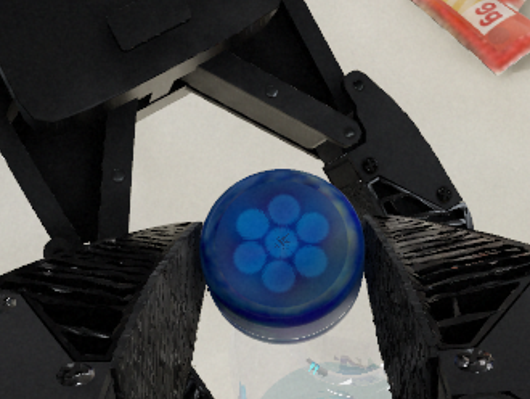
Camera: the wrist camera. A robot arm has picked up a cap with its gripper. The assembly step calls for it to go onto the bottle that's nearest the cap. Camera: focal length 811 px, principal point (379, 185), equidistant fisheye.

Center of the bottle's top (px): (354, 291)
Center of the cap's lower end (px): (284, 268)

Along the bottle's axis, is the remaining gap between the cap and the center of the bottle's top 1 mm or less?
No
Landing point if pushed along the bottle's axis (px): (285, 290)

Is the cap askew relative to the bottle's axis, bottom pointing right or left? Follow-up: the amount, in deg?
0 degrees

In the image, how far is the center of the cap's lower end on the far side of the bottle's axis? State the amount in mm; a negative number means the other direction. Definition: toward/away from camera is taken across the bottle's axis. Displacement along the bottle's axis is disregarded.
-0.5

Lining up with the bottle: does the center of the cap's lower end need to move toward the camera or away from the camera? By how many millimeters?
Away, 0.5 mm

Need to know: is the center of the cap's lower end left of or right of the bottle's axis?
Left

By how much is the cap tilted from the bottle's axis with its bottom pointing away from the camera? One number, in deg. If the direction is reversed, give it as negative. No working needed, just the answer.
9

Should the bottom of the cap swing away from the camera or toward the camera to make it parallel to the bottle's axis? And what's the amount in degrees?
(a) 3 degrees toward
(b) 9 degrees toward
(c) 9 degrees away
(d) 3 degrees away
b
